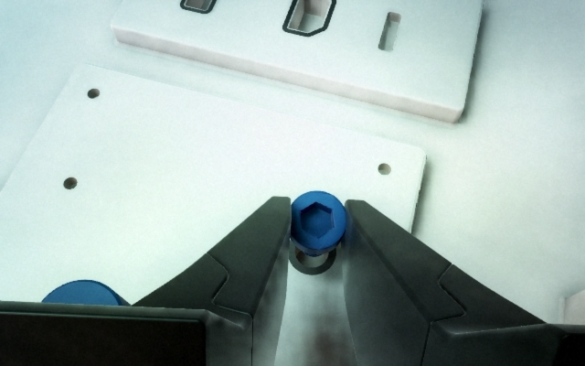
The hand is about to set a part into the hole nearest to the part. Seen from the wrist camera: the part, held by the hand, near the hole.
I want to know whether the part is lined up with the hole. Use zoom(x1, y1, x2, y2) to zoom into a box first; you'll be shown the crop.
zoom(250, 150, 390, 290)
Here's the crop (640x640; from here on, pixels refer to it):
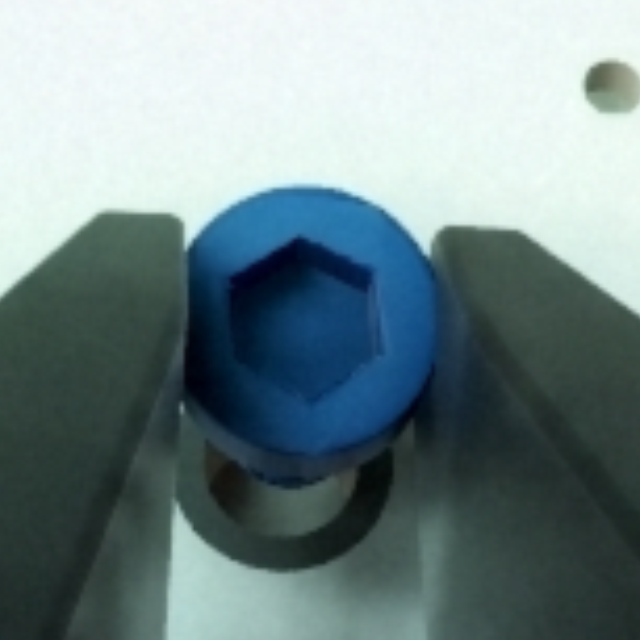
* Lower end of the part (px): (290, 416)
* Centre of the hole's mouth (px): (280, 462)
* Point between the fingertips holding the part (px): (272, 323)
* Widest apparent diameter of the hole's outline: 155 px
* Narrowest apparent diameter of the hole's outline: 147 px
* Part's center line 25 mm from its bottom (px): (302, 331)
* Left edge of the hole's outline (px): (203, 453)
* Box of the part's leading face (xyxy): [219, 346, 362, 487]
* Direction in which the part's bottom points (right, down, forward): [0.02, 0.27, 0.96]
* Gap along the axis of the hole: 0.9 mm
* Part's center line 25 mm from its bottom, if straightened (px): (310, 239)
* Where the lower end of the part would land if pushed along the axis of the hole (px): (290, 422)
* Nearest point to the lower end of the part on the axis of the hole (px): (281, 456)

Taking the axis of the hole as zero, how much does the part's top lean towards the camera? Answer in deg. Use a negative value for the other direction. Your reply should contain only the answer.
+10.5

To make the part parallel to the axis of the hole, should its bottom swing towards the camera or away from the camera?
Towards

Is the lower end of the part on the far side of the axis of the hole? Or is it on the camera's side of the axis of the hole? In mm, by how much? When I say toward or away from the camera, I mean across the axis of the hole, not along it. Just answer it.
Far side, 2.4 mm

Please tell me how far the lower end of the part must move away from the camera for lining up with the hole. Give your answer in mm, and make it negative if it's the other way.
-2.4
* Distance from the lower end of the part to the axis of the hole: 2.5 mm
